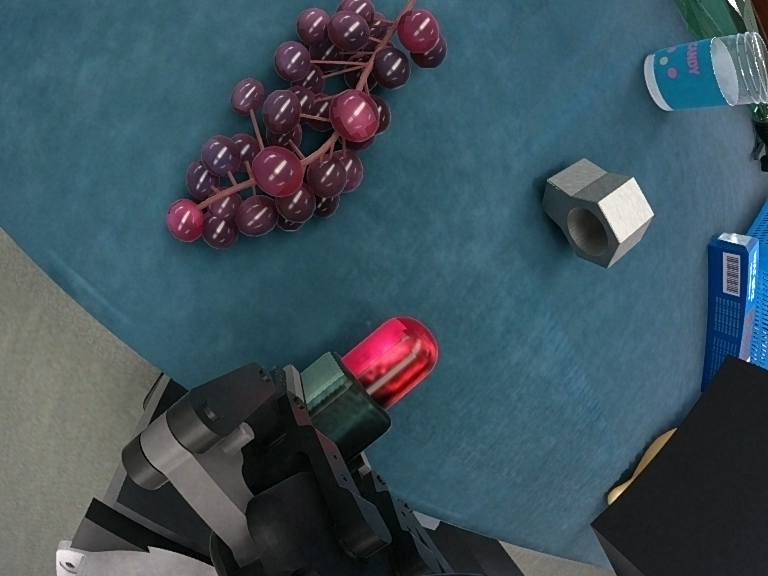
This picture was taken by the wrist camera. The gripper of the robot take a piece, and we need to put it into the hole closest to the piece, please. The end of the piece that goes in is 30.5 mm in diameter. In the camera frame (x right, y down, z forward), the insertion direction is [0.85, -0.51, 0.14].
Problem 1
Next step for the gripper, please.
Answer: Tilt the piece's tail end 8 degrees up in the image, pivoting on its leading end. Move the piece 5 mm down in the image and 8 mm away from the camera. Then slide it straight in.
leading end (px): [427, 330]
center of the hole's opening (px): [586, 232]
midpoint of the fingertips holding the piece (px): [307, 415]
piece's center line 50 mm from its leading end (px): [342, 401]
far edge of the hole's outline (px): [574, 241]
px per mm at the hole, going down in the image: 1.7
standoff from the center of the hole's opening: 111 mm
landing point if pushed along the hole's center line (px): [589, 219]
